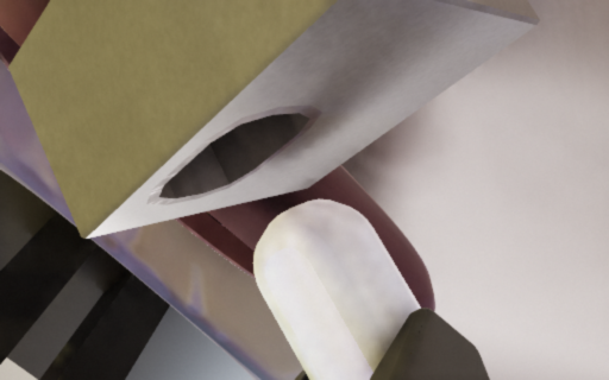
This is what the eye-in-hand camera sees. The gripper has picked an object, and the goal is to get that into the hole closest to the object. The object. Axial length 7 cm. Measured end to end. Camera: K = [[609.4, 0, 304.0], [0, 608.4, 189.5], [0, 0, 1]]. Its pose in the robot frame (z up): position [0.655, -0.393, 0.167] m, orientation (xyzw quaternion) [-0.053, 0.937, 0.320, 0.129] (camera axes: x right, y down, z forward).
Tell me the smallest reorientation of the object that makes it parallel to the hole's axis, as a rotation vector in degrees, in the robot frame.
[3, 3, 0]
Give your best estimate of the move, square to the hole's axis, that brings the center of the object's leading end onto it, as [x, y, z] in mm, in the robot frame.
[0.6, -13.2, 14.6]
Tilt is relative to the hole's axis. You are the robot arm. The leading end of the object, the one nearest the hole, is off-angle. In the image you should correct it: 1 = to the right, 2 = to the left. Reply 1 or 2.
1
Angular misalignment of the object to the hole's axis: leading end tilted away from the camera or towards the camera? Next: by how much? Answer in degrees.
Towards, 3 degrees
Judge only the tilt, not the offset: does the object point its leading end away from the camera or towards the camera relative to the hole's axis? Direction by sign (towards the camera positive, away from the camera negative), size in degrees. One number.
3
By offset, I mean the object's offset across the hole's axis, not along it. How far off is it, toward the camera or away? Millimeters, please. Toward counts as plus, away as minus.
-19.2 mm
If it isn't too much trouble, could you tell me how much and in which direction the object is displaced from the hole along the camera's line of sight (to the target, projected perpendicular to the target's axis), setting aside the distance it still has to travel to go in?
19.2 mm away from the camera
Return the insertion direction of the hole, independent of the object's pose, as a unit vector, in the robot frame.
[0.63, -0.56, -0.53]
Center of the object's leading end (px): (288, 210)
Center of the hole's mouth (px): (234, 158)
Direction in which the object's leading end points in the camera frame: [-0.50, -0.86, 0.13]
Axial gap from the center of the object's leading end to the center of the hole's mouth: 7.9 mm
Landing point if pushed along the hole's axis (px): (269, 173)
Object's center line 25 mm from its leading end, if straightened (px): (351, 334)
